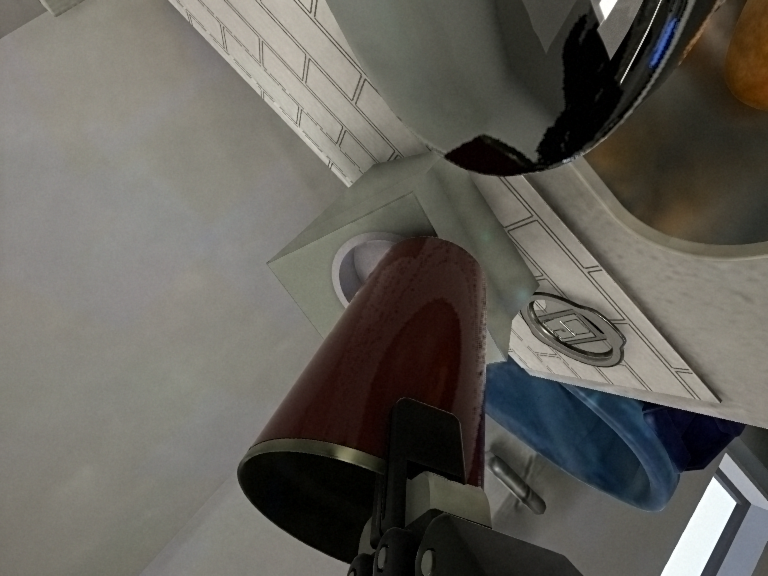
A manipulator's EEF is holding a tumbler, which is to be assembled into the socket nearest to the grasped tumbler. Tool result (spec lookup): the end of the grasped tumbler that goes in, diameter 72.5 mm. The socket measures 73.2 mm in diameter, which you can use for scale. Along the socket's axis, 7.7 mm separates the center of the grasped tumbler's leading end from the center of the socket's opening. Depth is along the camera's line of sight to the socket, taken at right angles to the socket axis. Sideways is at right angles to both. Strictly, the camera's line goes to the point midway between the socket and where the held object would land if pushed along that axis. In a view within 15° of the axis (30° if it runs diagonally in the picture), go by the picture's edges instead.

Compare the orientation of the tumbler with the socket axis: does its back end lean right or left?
right
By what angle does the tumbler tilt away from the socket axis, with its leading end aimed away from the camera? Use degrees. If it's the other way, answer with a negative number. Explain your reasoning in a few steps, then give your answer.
Leading end at (430, 283)
50 mm back along its center line: (411, 339)
If it were straight, that would be at (407, 335)
The difference has a component of 1.5 px farther from the camera
At about 1.37 px/mm, that's 1.5 / 1.37 = 1.1 mm
Its back end leans asin(1.1 / 50) = 1° that way, so its leading end points closer to the camera
Answer: -1
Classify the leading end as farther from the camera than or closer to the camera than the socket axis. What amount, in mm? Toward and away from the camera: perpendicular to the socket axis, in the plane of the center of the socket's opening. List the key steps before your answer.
Leading end at (430, 283), socket at (388, 288)
Gap along the axis ≈ 7.7 mm
Pushed straight in, it lands at (433, 277)
Its miss has a component of 30.5 px closer to the camera
Scale that way ≈ 1.21 px/mm
Offset = 30.5 / 1.21 = 25.2 mm
Answer: closer, 25.2 mm
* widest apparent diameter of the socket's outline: 108 px
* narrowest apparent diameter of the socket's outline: 83 px
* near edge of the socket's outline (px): (407, 247)
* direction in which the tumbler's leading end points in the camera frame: [0.28, -0.59, 0.76]
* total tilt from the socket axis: 4°
